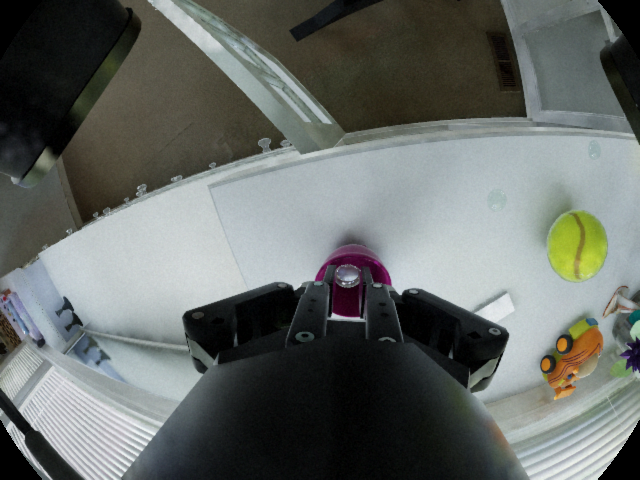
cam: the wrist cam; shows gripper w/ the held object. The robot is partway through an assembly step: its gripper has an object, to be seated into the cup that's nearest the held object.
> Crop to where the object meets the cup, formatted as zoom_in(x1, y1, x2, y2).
zoom_in(250, 160, 430, 340)
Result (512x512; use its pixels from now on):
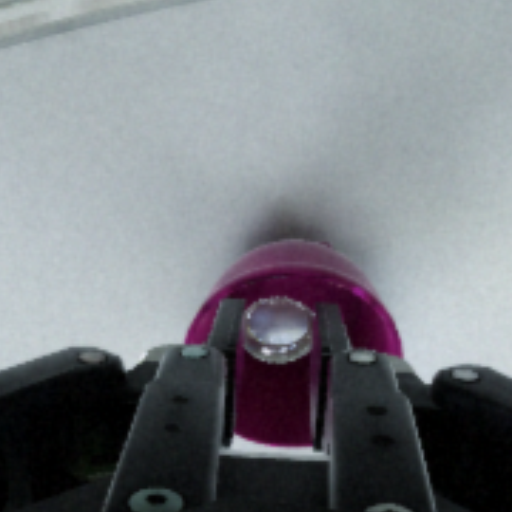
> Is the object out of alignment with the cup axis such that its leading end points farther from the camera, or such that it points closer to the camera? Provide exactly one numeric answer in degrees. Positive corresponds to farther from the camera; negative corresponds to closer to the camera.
-8
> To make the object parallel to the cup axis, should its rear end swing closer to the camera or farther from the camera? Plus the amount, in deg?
8 degrees closer
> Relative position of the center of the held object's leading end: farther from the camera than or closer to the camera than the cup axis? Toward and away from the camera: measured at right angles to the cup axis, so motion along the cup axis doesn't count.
closer
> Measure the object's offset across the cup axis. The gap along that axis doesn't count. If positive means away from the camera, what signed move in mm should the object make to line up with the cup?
+16.6 mm
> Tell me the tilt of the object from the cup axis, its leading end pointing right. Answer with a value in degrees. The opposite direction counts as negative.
0
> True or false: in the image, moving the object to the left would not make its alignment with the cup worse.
False
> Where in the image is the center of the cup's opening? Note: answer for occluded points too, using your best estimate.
(292, 368)
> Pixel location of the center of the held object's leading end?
(278, 323)
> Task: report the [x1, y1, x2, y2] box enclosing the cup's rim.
[189, 277, 395, 444]
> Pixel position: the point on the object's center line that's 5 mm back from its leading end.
(278, 337)
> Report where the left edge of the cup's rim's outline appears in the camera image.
(188, 363)
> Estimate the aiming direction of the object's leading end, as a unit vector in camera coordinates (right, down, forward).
[0.11, -0.56, 0.82]
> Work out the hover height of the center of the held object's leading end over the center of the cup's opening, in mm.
4.2
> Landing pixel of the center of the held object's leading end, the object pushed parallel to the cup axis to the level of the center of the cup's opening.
(279, 314)
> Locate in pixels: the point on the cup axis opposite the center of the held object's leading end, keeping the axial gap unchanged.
(291, 377)
